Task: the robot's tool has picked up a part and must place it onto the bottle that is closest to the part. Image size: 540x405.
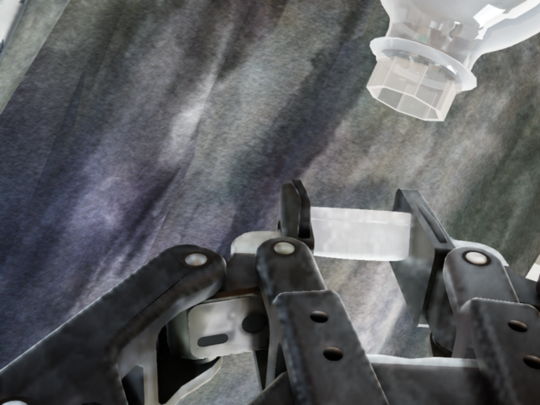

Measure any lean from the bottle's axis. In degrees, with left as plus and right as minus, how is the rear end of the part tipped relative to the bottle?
-21°
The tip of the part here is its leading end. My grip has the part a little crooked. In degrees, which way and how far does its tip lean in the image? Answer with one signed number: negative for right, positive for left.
21°
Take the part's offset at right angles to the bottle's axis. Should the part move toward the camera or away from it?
away
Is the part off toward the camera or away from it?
toward
